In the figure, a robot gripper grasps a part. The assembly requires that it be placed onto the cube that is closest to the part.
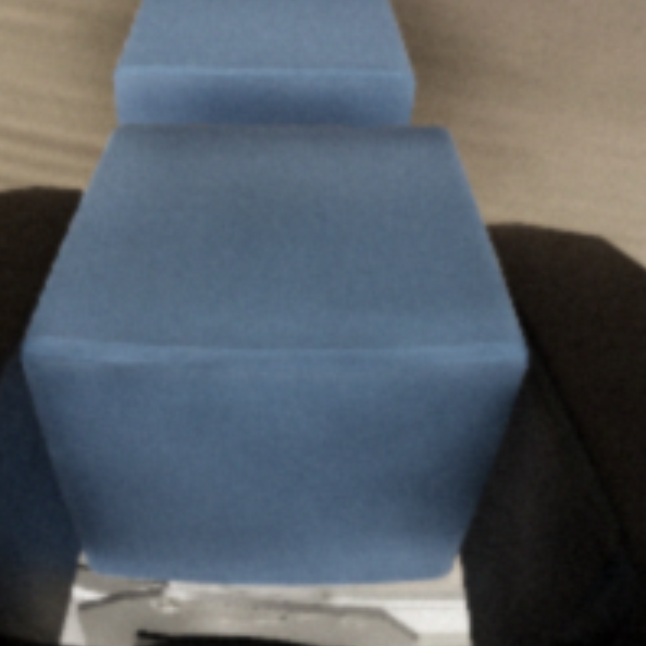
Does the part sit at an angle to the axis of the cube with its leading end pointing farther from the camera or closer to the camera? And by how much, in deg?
Farther, 5.3°
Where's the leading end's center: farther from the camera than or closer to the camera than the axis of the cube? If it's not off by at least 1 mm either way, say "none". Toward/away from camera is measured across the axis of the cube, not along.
none
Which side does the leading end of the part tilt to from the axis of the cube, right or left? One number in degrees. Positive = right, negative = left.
-0.5
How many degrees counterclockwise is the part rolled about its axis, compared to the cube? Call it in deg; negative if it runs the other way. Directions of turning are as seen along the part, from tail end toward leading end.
+0.6
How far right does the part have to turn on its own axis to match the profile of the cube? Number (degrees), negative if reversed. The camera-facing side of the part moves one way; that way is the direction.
+0.6
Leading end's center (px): (279, 254)
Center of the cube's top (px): (260, 195)
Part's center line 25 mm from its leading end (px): (276, 475)
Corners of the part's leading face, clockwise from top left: (110, 119), (453, 123), (416, 355), (138, 351)
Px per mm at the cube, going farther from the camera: 7.3
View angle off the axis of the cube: 39.9°
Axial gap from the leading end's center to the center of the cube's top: 9.0 mm
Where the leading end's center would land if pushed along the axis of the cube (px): (281, 194)
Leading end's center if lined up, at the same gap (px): (257, 256)
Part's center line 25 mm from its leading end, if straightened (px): (272, 491)
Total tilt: 5.4°
